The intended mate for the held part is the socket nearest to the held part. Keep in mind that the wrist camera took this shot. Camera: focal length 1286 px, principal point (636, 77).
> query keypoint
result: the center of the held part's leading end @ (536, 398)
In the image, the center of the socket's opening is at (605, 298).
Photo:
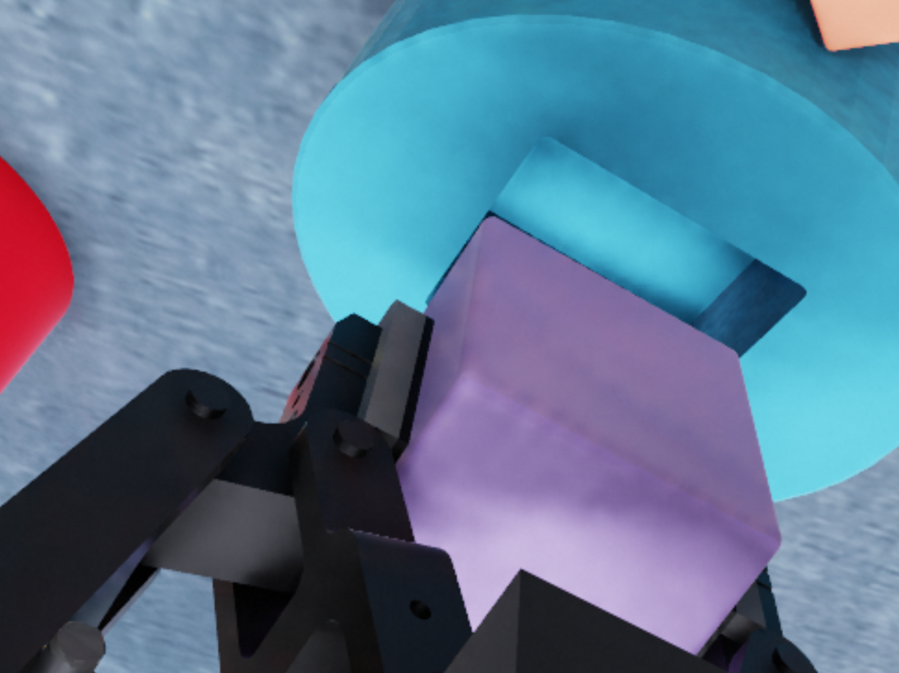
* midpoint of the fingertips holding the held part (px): (534, 447)

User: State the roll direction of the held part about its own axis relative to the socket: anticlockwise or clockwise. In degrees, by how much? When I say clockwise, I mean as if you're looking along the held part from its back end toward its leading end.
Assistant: clockwise, 2°

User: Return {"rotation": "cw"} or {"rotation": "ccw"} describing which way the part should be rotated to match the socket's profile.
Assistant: {"rotation": "ccw"}
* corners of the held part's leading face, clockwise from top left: (489, 209), (741, 350), (579, 570), (333, 446)
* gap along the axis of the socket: 27.1 mm

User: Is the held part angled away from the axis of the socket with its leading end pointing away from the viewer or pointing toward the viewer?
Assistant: away

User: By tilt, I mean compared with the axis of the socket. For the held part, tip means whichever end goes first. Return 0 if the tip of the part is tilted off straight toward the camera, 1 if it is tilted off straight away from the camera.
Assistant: 1
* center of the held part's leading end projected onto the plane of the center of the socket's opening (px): (580, 286)
